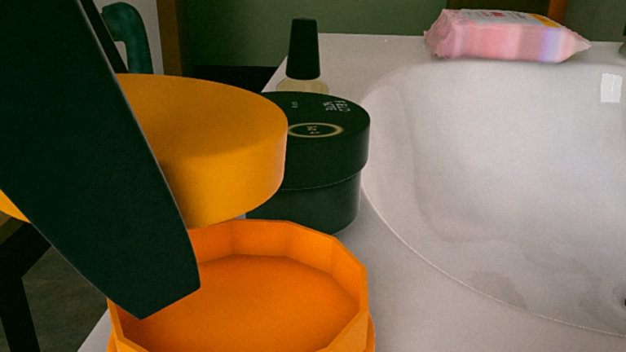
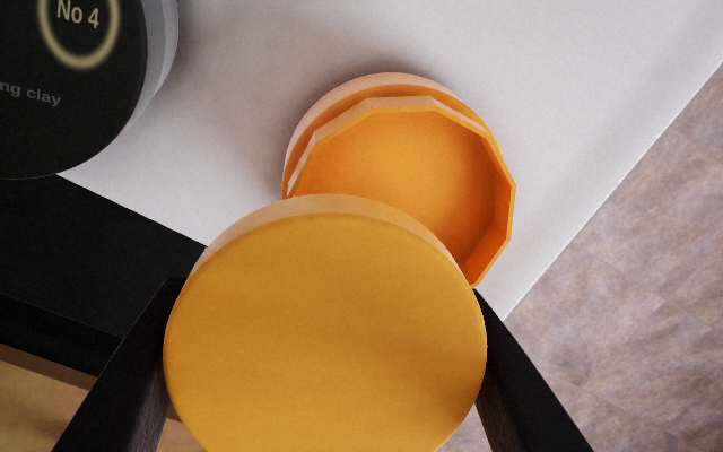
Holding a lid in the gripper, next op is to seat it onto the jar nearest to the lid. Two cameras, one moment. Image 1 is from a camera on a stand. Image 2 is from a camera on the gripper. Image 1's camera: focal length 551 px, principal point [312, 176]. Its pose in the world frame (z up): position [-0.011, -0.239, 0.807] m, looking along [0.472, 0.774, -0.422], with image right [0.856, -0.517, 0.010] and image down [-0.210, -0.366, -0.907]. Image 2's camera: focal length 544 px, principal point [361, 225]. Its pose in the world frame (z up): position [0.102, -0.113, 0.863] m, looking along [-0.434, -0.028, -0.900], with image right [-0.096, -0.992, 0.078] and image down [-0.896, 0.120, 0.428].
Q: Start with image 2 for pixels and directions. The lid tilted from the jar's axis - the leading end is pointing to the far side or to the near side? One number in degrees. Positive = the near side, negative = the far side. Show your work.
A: If it were straight, the lid would be seen about 36° from end-on
It's seen about 31° from end-on
Its back end leans 36 - 31 = 5° to the near side, so its leading end points to the far side
So: -5

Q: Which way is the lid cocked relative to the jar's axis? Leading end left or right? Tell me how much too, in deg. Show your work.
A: Leading end at [327, 331]
10 mm back along its center line: [328, 353]
If it were straight, that would be at [328, 356]
The difference has a component of 0.7 px right
At about 4.2 px/mm, that's 0.7 / 4.2 = 0.2 mm
Its back end leans asin(0.2 / 10) = 1° that way, so its leading end points left
So: left, 1°

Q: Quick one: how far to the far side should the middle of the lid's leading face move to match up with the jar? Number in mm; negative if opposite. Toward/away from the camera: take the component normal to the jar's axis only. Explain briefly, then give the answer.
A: Image 2: leading end at [327, 331], jar at [402, 219]
Image 1: leading end at [141, 167], jar at [242, 280]
Let g be the gap along the axis, d the offset away from image 2's camera, and s the offset to the right in image 2
s ≈ -25.2 mm
In image 2 it looks 20.6 mm out along the axis: 0.44 g + 0.88 d + 0.16 s = 20.6
In image 1 it looks 30.9 mm out along the axis: 0.81 g - 0.25 d - 0.52 s = 30.9
Solving: g = 26.5 mm, d = 14.7 mm
So: -14.7

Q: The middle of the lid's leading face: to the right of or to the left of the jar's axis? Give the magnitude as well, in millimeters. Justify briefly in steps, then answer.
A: Leading end at [327, 331], jar at [402, 219]
Gap along the axis ≈ 26.3 mm
Pushed straight on, it lands at [325, 278]
Its miss has a component of 86.2 px left
Scale that way ≈ 3.42 px/mm
Offset = 86.2 / 3.42 = 25.2 mm
So: left, 25.2 mm

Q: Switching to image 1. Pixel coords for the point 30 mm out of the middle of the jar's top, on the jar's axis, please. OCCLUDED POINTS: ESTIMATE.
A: [236, 175]

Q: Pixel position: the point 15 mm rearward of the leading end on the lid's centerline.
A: [140, 111]

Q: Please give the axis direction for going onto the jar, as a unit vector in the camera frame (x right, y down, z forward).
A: [-0.01, 0.91, 0.42]

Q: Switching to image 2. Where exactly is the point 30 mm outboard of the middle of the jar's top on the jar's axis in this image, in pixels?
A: [421, 272]

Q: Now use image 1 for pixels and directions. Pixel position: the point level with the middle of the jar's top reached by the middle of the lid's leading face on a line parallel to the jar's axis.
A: [152, 253]

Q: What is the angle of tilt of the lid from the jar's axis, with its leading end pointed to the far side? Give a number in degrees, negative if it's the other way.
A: -1
